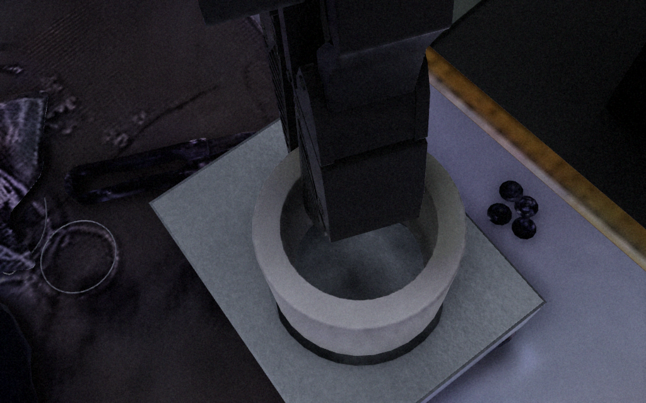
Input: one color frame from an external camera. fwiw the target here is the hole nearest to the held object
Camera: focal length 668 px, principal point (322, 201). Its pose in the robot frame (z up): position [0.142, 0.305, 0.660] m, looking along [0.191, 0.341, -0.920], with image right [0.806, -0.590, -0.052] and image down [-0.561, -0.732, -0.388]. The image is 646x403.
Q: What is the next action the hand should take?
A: It's lined up and straight, so push it straight in.

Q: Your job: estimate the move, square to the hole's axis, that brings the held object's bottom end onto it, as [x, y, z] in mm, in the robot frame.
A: [-0.1, -0.2, 0.0]

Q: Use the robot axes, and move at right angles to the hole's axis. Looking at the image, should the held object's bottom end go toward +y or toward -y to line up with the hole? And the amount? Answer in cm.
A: -y, 0.02 cm

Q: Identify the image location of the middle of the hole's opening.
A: (359, 273)

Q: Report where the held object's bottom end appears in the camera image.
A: (358, 266)

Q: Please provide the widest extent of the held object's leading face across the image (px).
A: 178 px

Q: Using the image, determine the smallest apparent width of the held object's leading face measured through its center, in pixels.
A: 170 px

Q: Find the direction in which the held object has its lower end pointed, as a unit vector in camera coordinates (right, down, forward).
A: [0.05, 0.38, 0.92]

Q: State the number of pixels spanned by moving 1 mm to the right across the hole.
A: 2.7

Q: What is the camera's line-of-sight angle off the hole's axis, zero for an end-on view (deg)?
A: 16.7°

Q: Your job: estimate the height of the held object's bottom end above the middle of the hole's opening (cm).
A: 0.75 cm

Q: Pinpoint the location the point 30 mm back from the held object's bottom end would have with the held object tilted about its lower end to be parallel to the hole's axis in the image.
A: (358, 238)

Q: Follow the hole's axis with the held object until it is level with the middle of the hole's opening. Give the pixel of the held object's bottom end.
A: (358, 272)
